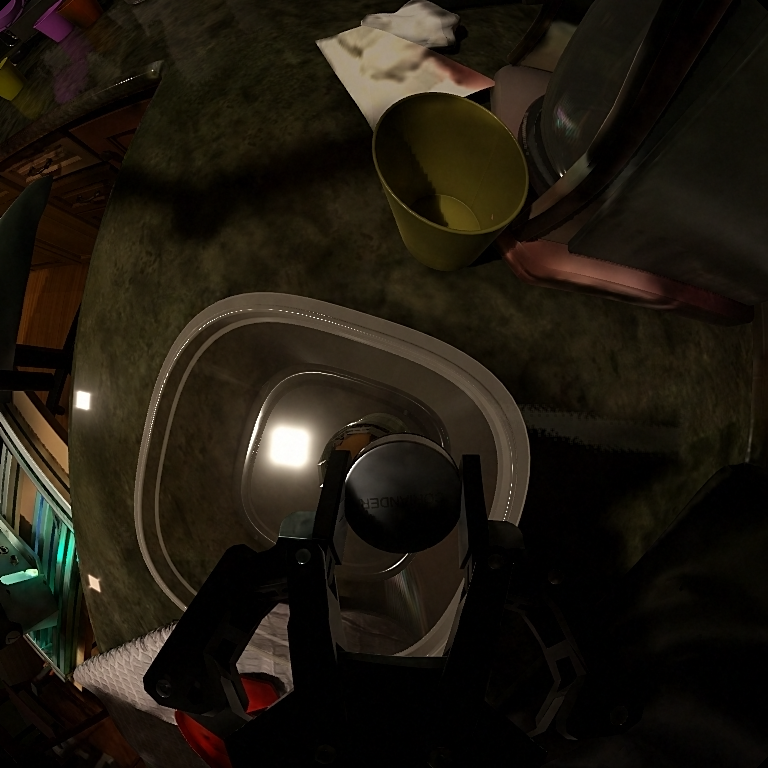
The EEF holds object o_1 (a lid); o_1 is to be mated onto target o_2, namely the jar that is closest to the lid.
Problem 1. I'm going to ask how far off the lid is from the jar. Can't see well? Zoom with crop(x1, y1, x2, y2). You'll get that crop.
crop(250, 360, 520, 630)
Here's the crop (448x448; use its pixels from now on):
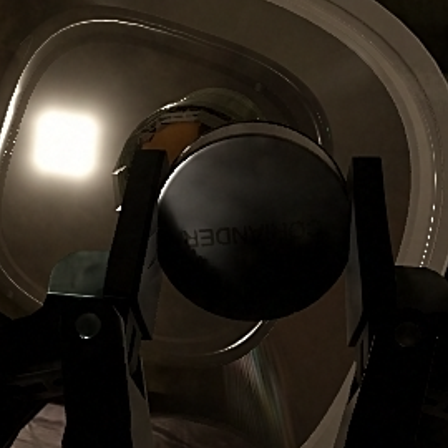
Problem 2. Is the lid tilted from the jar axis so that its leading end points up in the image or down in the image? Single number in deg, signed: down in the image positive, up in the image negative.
-3
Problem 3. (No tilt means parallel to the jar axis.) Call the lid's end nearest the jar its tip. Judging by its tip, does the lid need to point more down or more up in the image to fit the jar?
down
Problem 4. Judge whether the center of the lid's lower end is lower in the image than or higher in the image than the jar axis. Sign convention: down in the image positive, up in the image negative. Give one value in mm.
3.7
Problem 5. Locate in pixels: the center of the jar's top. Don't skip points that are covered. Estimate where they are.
(184, 188)
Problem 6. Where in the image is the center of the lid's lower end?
(254, 212)
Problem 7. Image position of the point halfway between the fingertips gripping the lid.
(255, 173)
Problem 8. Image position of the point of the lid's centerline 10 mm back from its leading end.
(252, 226)
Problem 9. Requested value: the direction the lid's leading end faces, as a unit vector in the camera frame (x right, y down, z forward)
[0.09, -0.03, 1.00]
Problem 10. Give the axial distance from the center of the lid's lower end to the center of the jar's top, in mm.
8.1
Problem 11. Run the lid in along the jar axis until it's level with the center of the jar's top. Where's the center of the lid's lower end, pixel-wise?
(255, 204)
